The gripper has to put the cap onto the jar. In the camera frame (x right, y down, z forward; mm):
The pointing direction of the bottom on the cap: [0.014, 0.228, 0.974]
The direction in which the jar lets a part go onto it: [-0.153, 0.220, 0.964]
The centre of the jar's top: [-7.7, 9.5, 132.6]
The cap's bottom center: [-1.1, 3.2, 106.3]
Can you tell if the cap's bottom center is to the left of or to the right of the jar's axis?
right
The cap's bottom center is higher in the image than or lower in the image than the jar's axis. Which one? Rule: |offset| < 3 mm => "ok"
ok
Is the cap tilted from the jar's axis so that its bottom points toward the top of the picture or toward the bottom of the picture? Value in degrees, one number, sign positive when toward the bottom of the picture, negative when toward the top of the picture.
0.3
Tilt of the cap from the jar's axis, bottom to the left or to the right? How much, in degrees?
9.6° right
